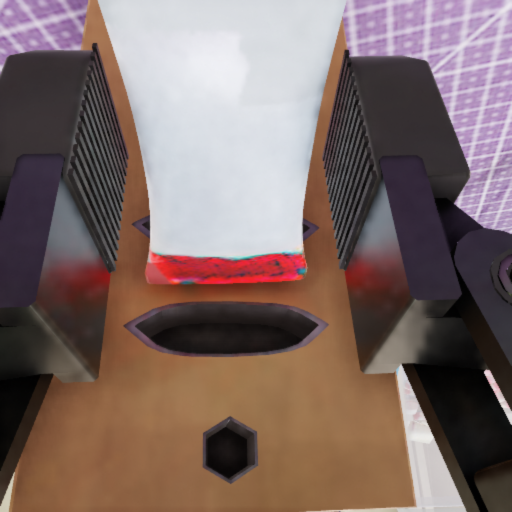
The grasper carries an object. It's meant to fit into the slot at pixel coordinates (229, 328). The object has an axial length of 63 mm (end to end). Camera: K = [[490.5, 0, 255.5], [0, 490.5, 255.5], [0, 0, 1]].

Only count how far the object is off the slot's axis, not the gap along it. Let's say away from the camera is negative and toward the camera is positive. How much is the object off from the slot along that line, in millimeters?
-8 mm
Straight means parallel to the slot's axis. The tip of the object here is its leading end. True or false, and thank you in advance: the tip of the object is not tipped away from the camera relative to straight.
True
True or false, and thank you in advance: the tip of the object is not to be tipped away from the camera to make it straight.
False
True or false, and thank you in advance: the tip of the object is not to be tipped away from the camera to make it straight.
False
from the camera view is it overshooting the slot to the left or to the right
to the left
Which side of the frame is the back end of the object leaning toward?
Left
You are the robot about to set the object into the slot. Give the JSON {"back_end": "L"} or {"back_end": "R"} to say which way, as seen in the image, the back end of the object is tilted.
{"back_end": "L"}
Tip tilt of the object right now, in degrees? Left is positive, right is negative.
-6°
